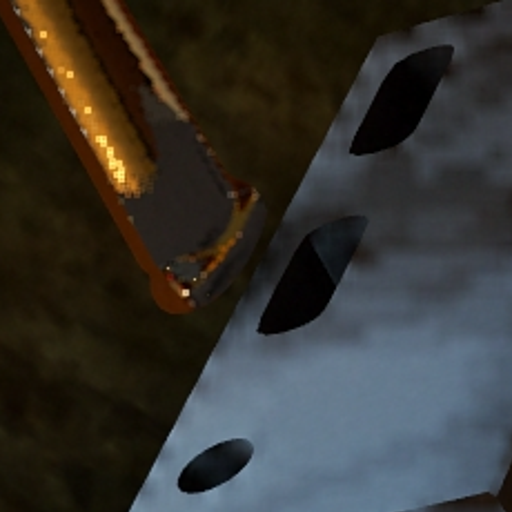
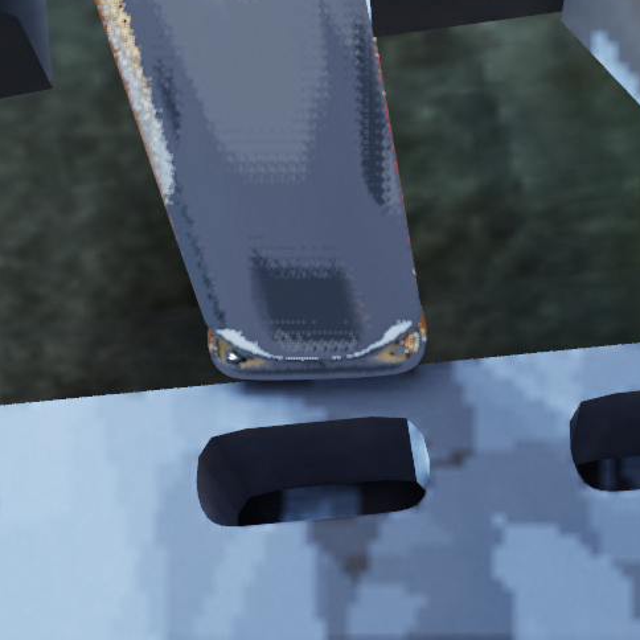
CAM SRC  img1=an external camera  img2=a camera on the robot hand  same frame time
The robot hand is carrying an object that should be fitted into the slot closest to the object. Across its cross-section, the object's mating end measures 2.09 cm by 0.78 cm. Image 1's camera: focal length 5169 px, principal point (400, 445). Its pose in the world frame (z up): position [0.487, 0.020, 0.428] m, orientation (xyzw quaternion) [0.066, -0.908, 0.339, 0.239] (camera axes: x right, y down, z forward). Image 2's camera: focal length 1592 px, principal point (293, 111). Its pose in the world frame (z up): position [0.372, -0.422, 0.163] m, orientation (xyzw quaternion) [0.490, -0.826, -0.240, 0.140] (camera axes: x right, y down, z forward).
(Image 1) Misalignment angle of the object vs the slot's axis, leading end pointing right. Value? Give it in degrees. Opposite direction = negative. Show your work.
Leading end at (223, 274)
20 mm back along its center line: (141, 132)
If it were straight, that would be at (141, 133)
The difference has a component of 1.0 px right
At about 8.95 px/mm, that's 1.0 / 8.95 = 0.1 mm
Its back end leans asin(0.1 / 20) = 0° that way
Final answer: 0
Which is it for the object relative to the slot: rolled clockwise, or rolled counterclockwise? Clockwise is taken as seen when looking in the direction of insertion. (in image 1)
clockwise
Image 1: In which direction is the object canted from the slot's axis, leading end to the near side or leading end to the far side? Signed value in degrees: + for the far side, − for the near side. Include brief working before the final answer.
If it were straight, the object would be seen about 66° from end-on
It's seen about 66° from end-on
Its back end leans 66 - 66 = 0°
Final answer: 0
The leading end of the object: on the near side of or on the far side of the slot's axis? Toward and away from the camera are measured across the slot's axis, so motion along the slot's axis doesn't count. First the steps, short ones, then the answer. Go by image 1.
Image 1: leading end at (223, 274), slot at (312, 274)
Image 2: leading end at (320, 345), slot at (312, 470)
Let g be the gap along the axis, d the offset away from image 1's camera, and s the offset to the right in image 1
s ≈ -8.7 mm
In image 1 it looks 5.0 mm out along the axis: 0.91 g + 0.42 d = 5.0
In image 2 it looks 5.5 mm across the axis (right is positive): 0.97 d + 0.25 s = 5.5
Solving: g = 1.8 mm, d = 7.9 mm
Final answer: far side
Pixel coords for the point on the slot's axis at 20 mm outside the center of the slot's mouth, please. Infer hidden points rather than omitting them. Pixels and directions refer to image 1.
(231, 131)
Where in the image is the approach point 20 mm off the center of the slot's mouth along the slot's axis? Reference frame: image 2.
(289, 417)
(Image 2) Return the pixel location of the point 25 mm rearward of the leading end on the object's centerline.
(298, 256)
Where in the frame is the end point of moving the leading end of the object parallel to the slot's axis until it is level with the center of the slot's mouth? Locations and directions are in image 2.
(322, 350)
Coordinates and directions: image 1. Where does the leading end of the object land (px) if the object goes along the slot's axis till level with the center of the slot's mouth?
(231, 287)
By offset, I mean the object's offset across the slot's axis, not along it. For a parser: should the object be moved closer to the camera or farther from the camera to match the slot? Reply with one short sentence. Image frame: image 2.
It should be moved closer to the camera.
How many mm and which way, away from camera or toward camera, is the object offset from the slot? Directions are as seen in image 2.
10.8 mm away from the camera.
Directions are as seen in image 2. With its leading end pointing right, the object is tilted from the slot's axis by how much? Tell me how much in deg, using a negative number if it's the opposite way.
-1
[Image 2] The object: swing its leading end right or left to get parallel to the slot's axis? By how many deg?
1° right
